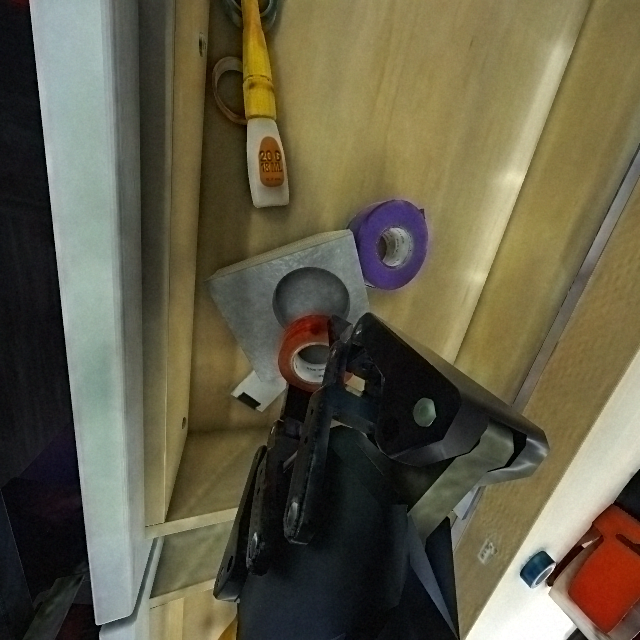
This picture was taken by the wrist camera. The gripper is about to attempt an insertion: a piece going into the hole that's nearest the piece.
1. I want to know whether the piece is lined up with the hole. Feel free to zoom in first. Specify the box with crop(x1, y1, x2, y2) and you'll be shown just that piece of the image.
crop(210, 250, 420, 460)
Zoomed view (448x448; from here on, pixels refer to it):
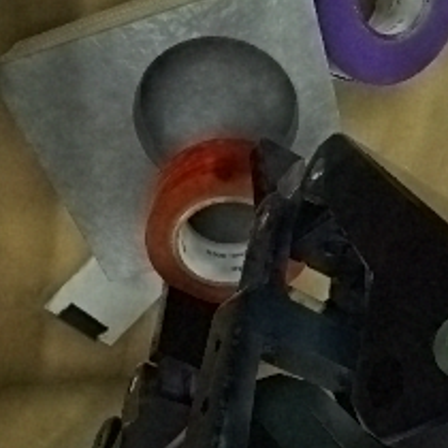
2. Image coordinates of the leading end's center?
(229, 206)
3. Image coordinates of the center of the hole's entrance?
(215, 119)
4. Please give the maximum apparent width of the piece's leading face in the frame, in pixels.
154 px
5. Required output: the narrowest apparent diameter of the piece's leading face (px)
128 px
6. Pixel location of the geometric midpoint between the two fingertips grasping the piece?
(236, 214)
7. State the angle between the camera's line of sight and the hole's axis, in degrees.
25°
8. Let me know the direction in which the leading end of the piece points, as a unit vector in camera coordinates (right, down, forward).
[0.00, -0.49, 0.87]
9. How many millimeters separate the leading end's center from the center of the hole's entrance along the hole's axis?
5.1 mm
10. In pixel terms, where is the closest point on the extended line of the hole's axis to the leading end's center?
(214, 126)
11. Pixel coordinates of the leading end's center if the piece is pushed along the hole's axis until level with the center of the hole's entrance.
(230, 197)
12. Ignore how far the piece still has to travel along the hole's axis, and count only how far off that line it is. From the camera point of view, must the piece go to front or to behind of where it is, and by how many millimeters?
To front, 29.4 mm
